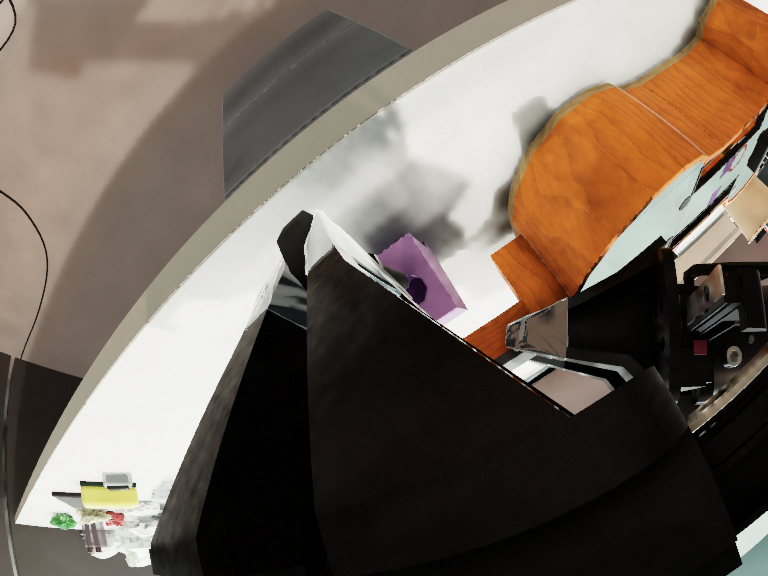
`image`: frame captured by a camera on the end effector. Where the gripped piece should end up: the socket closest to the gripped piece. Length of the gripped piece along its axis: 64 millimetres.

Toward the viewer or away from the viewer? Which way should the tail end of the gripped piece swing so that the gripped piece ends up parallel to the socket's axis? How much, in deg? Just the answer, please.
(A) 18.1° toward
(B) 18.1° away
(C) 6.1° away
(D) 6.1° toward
D

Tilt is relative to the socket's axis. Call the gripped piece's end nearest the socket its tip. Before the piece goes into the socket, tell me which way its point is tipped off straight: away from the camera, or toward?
Toward

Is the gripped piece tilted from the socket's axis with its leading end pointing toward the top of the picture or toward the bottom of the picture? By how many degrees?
down, 0.4°

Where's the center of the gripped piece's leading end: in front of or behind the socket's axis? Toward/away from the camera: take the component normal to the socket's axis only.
behind

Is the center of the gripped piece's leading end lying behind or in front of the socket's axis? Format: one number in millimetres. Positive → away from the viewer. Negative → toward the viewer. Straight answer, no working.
3

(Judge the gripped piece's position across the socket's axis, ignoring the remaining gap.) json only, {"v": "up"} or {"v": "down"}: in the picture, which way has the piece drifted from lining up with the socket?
{"v": "up"}

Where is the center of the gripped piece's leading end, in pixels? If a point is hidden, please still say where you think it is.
[403, 283]

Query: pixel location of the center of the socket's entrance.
[410, 290]

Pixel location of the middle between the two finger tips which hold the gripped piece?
[312, 232]

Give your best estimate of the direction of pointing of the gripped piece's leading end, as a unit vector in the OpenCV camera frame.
[0.45, 0.12, 0.89]

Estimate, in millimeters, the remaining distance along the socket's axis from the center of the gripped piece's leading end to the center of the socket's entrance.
2 mm

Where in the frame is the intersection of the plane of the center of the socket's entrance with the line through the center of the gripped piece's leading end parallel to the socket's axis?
[405, 284]
